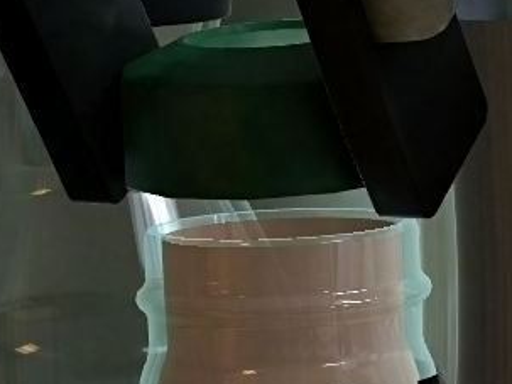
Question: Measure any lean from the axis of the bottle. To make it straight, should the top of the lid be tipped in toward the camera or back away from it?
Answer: It should be tipped 4 degrees back away from the camera.

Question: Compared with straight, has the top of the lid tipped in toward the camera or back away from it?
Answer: It has tipped 4 degrees in toward the camera.

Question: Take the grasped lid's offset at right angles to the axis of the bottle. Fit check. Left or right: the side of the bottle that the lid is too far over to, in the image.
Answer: Right

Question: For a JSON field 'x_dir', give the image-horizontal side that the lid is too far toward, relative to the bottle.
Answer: right

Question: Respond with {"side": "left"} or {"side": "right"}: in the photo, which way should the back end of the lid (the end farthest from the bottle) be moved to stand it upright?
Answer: {"side": "right"}

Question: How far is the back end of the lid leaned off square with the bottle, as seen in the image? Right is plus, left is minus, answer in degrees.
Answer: -2°
